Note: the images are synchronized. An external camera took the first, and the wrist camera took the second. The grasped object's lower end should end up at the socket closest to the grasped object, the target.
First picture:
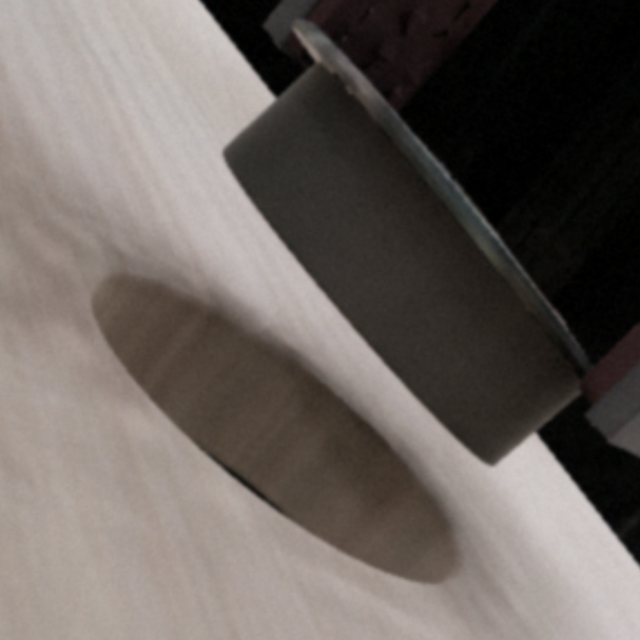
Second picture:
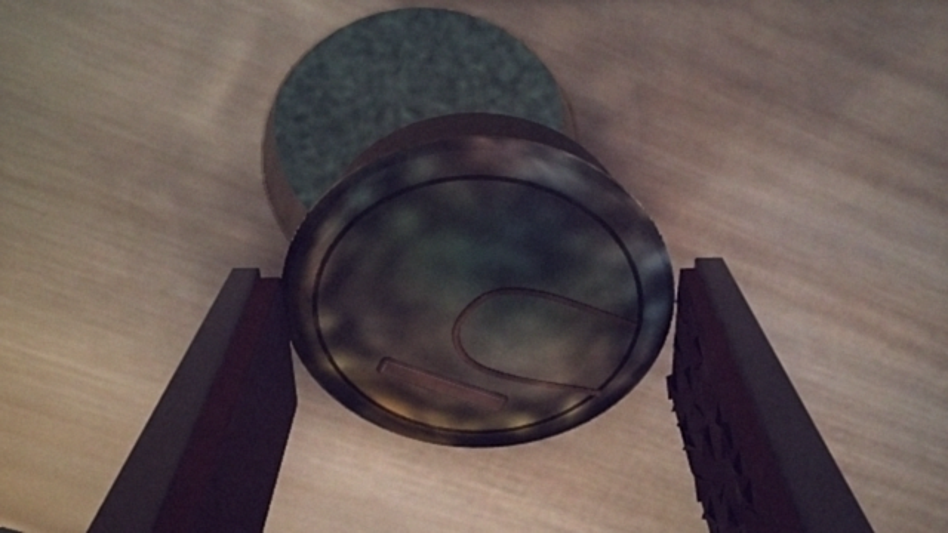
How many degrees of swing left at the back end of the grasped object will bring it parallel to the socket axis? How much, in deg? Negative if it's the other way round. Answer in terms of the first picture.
9.0
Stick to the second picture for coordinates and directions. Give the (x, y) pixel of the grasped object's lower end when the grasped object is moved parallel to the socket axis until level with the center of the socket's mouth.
(470, 215)
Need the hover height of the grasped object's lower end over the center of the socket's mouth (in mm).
11.6
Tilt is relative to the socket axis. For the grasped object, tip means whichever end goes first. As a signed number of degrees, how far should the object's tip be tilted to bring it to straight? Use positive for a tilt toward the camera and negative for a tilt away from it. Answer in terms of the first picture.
-5.9°
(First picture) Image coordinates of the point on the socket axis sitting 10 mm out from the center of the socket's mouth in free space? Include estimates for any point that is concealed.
(352, 350)
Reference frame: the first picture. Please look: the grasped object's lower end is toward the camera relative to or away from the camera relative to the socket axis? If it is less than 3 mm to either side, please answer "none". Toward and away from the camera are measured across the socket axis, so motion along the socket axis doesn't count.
away
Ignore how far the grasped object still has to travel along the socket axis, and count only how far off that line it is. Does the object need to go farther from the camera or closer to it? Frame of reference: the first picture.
Closer to the camera, by 10.4 mm.
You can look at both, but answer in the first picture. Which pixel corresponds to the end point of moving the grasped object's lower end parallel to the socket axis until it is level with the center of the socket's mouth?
(298, 396)
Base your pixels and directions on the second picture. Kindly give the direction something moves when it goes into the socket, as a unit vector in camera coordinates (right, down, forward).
[-0.07, -0.45, 0.89]
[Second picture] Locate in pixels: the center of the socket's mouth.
(422, 165)
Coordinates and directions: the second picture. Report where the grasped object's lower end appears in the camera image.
(476, 250)
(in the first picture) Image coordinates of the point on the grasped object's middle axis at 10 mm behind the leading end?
(435, 252)
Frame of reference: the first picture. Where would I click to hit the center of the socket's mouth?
(291, 425)
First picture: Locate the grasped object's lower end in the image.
(364, 314)
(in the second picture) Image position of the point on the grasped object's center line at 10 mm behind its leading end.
(475, 295)
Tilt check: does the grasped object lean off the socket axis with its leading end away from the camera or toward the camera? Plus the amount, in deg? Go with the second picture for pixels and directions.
9.4 deg toward
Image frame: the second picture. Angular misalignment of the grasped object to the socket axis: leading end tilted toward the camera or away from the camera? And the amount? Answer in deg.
9.4 deg toward
